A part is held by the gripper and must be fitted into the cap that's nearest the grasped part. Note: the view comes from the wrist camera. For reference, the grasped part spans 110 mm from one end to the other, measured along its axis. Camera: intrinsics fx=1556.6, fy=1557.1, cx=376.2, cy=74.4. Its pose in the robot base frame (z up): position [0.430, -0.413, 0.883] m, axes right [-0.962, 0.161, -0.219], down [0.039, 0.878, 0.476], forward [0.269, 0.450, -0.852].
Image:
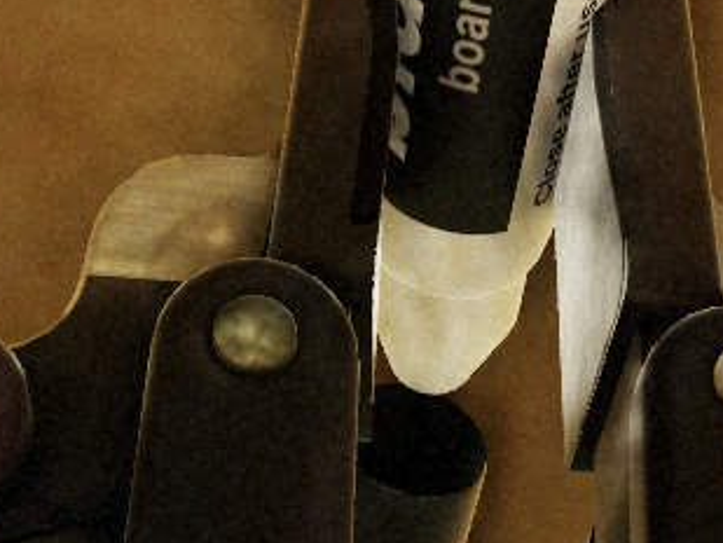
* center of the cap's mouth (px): (411, 440)
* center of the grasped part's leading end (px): (430, 359)
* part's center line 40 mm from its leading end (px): (482, 58)
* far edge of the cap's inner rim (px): (429, 392)
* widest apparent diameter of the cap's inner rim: 152 px
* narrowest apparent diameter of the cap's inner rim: 105 px
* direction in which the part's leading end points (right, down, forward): [-0.08, 0.72, 0.68]
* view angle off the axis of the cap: 47 degrees
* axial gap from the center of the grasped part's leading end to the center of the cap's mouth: 6.5 mm
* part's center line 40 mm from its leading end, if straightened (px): (556, 12)
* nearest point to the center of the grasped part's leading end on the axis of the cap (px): (429, 392)
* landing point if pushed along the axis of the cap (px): (413, 407)

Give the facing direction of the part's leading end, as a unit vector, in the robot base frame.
[0.29, 0.93, -0.22]

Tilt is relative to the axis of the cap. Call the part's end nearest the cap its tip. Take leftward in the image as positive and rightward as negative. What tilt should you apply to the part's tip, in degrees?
6°

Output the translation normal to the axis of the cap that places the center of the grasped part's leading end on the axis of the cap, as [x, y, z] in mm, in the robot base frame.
[-0.7, 0.3, 4.6]

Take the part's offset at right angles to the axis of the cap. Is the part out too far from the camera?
Yes

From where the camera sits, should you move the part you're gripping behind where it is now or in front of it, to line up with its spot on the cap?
In front

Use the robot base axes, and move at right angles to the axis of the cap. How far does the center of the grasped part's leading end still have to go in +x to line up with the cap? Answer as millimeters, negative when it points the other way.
-0.7

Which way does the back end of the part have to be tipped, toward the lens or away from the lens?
Away from the lens
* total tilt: 15 degrees
